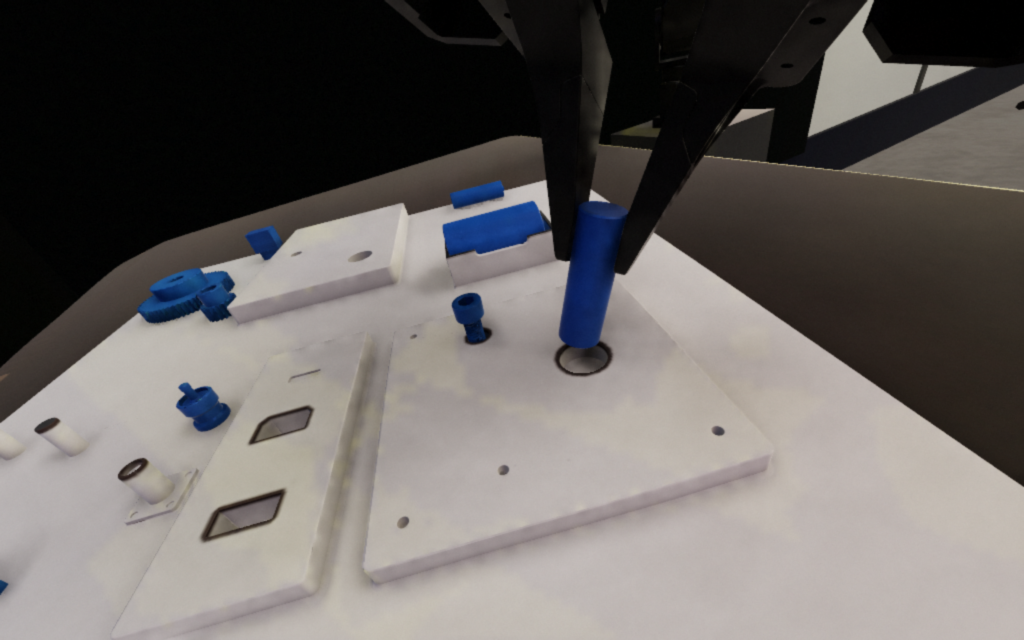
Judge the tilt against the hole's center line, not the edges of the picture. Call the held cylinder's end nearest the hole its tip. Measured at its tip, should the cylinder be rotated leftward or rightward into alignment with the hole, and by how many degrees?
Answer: Rightward, 15°
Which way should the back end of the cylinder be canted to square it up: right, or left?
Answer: It should be canted left.
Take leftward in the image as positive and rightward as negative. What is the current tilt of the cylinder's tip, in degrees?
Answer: 15°
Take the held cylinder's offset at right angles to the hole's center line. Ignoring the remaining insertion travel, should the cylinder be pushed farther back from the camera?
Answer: No.
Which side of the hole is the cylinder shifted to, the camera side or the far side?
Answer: The far side, 4.5 mm.
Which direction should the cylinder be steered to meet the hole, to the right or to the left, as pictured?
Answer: It should be steered to the right.
